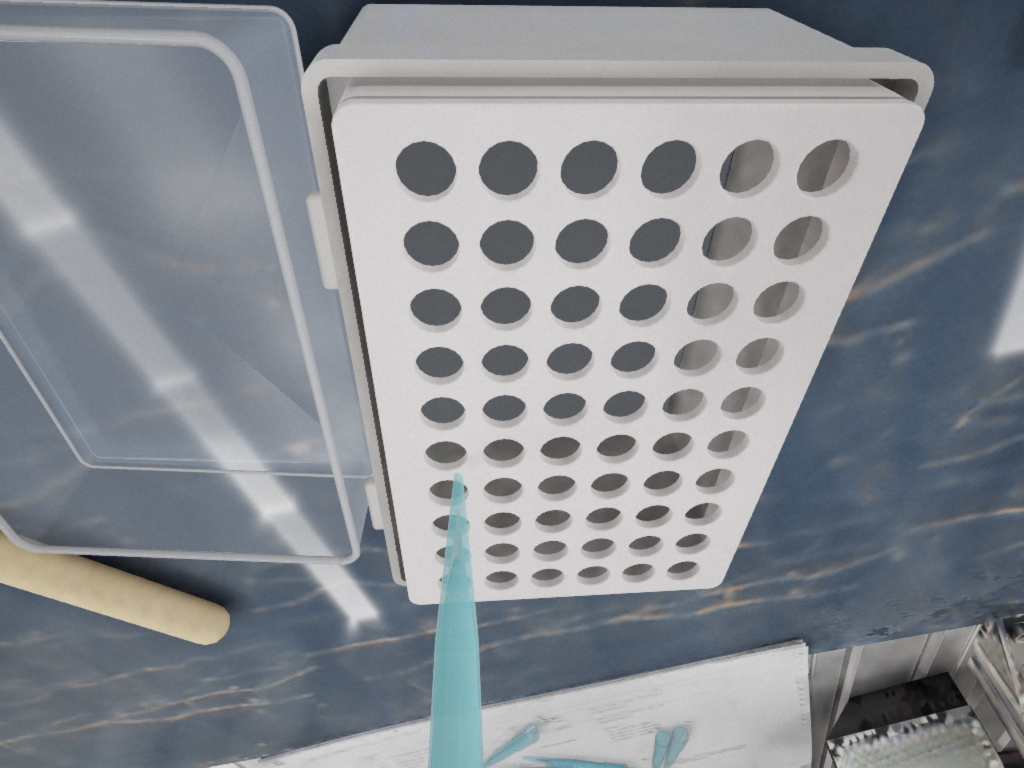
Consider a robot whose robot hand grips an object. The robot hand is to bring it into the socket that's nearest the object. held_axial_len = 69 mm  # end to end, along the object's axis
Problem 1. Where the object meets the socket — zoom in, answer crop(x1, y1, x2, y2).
crop(340, 410, 560, 630)
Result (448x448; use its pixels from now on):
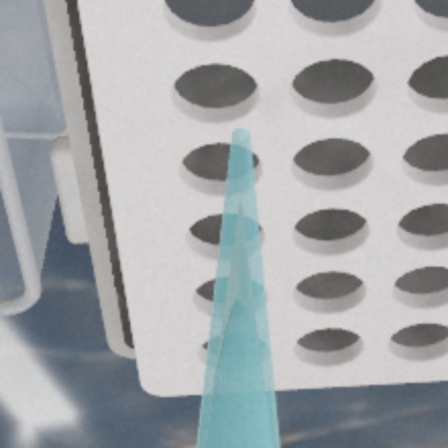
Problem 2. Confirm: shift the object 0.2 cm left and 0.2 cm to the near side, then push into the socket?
Yes. It's already straight, so go ahead.
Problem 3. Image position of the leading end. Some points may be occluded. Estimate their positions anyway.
[241, 133]
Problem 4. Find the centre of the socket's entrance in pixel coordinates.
[215, 95]
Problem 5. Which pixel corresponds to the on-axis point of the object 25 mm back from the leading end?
[239, 389]
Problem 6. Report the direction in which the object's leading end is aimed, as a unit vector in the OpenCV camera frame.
[-0.06, -0.64, 0.76]
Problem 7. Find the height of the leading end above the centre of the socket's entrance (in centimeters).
0.3 cm
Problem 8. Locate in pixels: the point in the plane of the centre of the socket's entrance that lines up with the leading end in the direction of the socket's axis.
[240, 110]
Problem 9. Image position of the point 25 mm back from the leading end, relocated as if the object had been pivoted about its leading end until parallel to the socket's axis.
[243, 391]
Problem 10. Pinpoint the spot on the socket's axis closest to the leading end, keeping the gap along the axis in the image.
[215, 118]
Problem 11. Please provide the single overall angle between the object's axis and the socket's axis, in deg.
1 deg
